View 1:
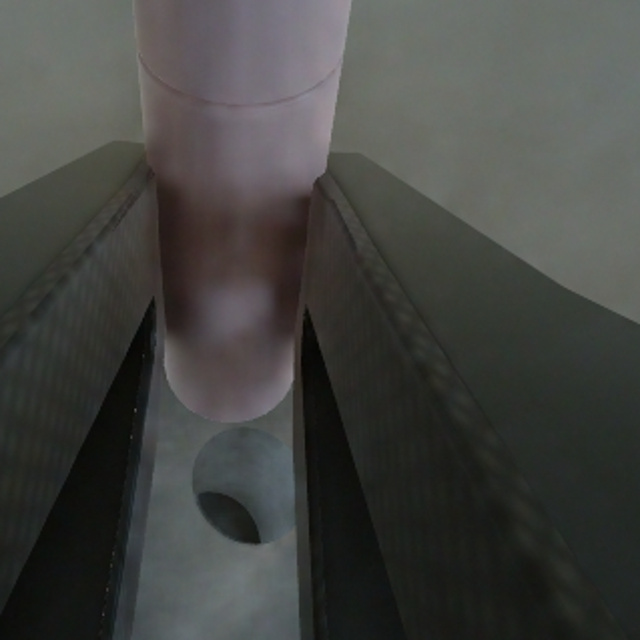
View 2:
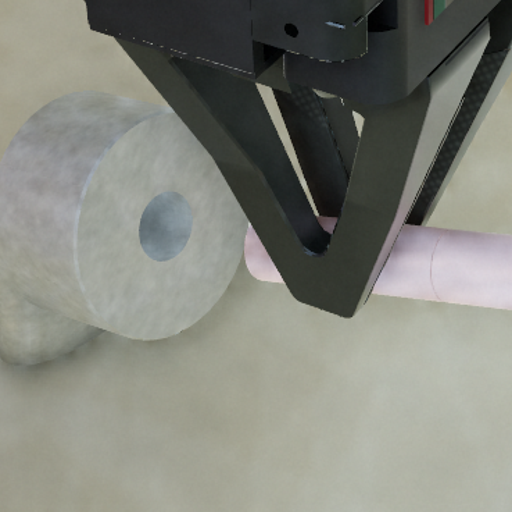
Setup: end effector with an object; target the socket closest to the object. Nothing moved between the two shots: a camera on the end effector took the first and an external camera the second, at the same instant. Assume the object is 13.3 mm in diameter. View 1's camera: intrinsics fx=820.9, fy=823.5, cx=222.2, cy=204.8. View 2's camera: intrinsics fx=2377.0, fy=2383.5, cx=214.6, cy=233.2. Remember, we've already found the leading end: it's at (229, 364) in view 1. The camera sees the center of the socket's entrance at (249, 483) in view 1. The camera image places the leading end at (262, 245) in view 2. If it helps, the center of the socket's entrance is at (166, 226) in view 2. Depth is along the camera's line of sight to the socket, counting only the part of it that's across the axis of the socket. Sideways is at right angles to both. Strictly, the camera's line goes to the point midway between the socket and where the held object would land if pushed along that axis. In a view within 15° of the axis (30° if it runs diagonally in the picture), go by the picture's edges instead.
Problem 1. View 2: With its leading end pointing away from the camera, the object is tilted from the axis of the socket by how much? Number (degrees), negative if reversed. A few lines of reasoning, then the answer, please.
If it were straight, the object would be seen about 45° from end-on
It's seen about 55° from end-on
Its rear end leans 55 - 45 = 10° away from the camera, so its leading end points toward the camera
Final answer: -10
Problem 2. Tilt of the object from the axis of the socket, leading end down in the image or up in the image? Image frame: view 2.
down
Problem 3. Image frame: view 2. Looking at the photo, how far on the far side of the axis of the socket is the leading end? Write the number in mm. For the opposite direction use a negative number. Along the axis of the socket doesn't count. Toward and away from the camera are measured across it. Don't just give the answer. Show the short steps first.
View 2: leading end at (262, 245), socket at (166, 226)
View 1: leading end at (229, 364), socket at (249, 483)
Let g be the gap along the axis, d the offset away from view 2's camera, and s the offset downward in view 2
s ≈ -1.4 mm
In view 2 it looks 18.9 mm out along the axis: 0.68 g + 0.73 d = 18.9
In view 1 it looks -8.1 mm across the axis (right is positive): -0.98 d + 0.22 s = -8.1
Solving: g = 19.3 mm, d = 8.0 mm
Final answer: 8.0
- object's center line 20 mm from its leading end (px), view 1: (233, 244)
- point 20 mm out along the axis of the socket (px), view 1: (297, 409)
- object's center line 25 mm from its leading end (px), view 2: (372, 257)
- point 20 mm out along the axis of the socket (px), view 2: (235, 245)
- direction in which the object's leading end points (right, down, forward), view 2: [-0.80, -0.08, 0.59]
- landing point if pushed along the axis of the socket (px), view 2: (196, 227)
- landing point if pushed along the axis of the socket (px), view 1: (195, 440)
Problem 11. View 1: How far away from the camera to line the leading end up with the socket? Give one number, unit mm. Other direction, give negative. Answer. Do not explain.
-1.1
